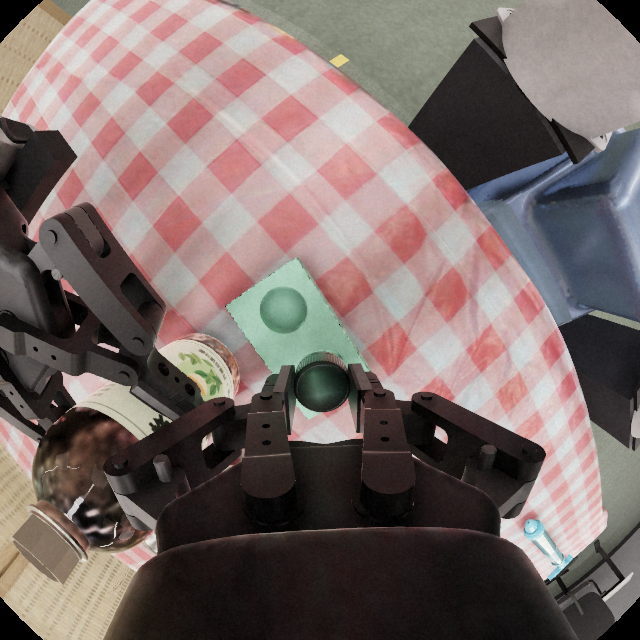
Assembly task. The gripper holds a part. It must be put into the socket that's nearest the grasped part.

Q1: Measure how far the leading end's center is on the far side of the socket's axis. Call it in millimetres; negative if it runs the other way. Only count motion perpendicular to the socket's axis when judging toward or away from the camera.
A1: -9.3

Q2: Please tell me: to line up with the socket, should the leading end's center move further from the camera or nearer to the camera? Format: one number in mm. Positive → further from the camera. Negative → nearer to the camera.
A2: 9.3
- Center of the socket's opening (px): (324, 371)
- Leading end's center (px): (321, 376)
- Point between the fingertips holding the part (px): (321, 385)
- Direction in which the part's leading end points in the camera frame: [-0.01, -0.19, 0.98]
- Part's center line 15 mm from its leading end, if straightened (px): (321, 387)
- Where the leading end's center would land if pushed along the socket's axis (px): (321, 358)
